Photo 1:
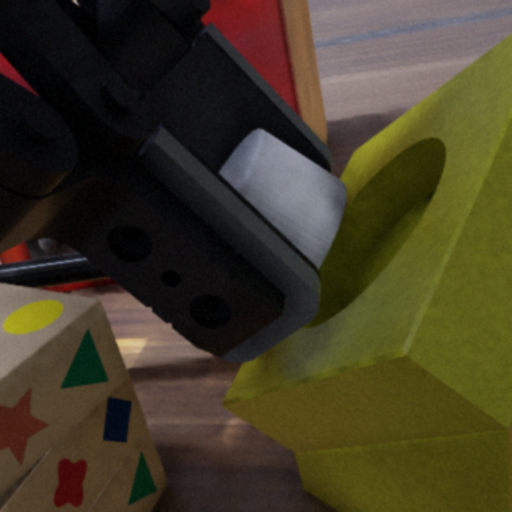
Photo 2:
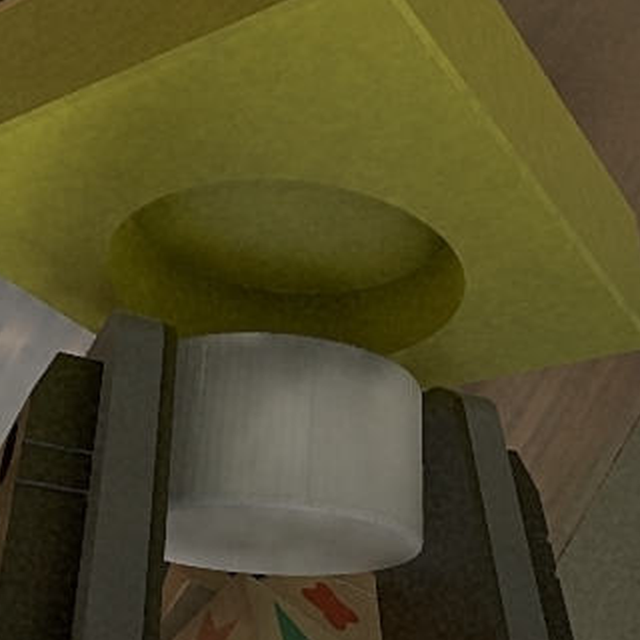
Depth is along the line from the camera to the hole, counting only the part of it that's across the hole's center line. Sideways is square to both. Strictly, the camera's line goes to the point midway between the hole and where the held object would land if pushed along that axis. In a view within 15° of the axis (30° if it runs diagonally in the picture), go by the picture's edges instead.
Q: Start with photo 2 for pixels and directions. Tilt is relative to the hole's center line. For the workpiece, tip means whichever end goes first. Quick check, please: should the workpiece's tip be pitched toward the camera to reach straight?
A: No
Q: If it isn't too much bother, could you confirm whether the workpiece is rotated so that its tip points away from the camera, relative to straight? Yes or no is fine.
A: No
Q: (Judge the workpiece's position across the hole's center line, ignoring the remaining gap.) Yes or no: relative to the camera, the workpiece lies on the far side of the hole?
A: Yes
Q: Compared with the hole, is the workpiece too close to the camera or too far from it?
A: Too far
